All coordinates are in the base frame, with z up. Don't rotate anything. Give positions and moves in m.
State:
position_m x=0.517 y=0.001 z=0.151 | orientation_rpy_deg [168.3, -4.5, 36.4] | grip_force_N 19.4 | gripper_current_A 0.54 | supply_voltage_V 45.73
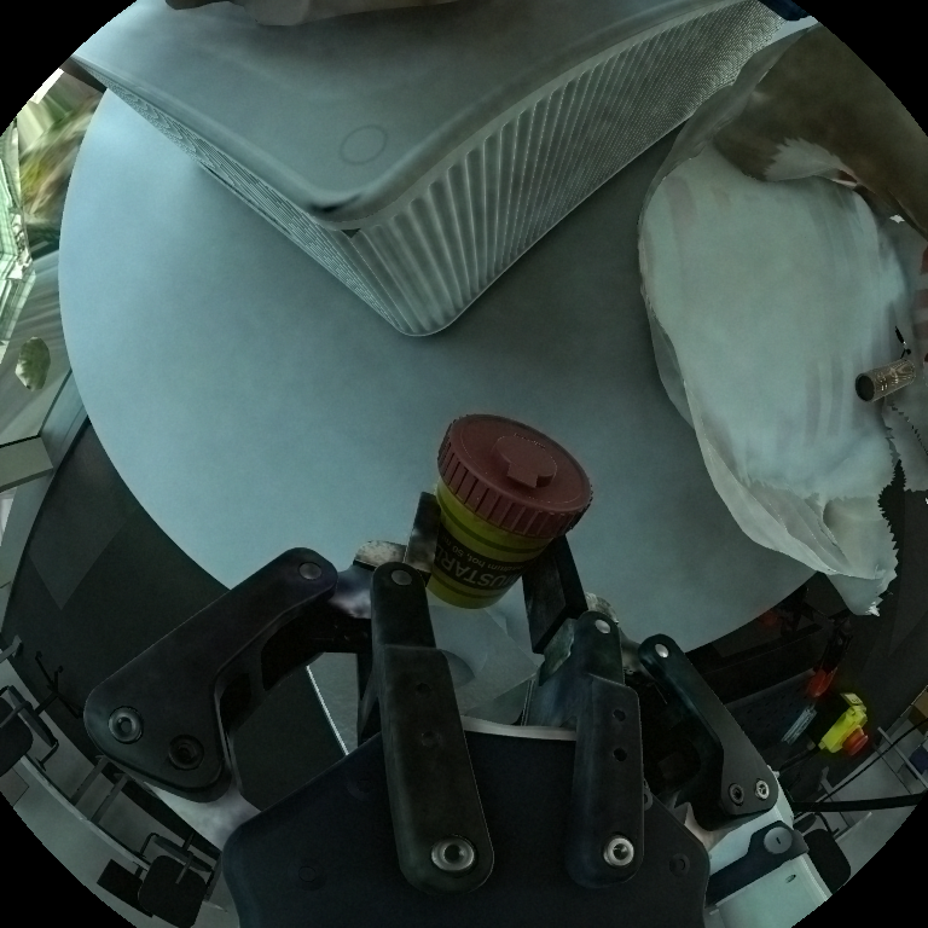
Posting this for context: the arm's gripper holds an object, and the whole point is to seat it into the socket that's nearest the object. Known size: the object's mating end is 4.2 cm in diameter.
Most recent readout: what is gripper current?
0.54 A
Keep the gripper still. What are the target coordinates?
x=0.517 y=0.001 z=0.151
